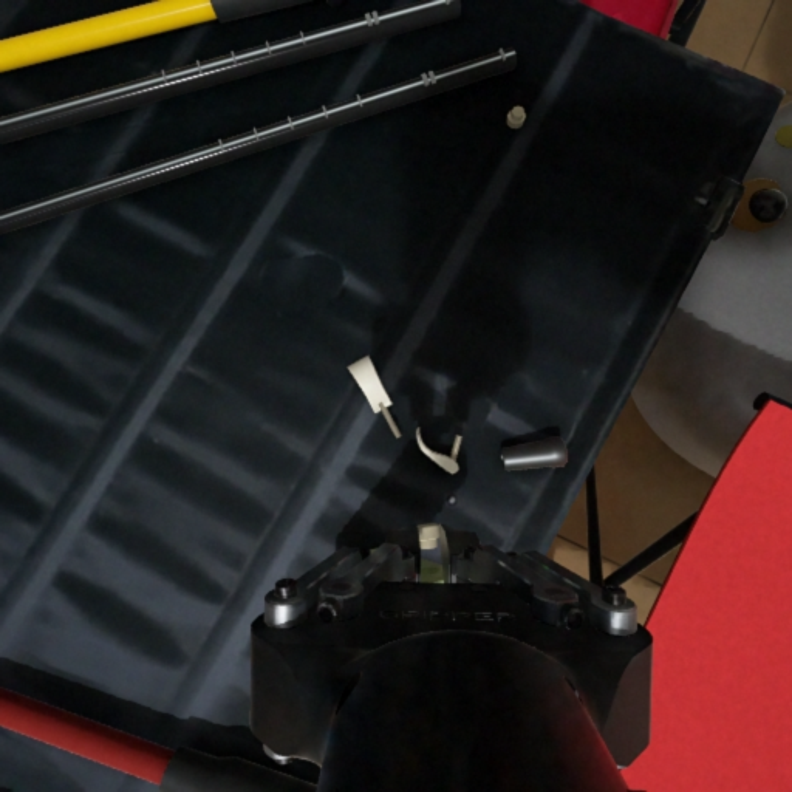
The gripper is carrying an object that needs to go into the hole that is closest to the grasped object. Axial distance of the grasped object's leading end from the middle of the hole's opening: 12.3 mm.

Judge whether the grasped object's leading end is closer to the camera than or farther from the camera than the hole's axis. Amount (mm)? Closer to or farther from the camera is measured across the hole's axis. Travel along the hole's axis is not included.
Can't tell exactly from this view: probably between 17.0 mm closer and 4.0 mm closer. A closer look or another angle would help.
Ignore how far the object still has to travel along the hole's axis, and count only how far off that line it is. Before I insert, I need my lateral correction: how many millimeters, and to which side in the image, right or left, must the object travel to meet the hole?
2.6 mm, left
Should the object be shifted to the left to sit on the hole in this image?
Yes
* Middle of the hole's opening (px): [426, 571]
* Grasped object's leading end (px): [429, 547]
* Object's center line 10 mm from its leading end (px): [426, 525]
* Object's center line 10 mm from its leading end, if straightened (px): [426, 525]
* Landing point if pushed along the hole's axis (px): [432, 574]
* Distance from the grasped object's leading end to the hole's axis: 8.5 mm
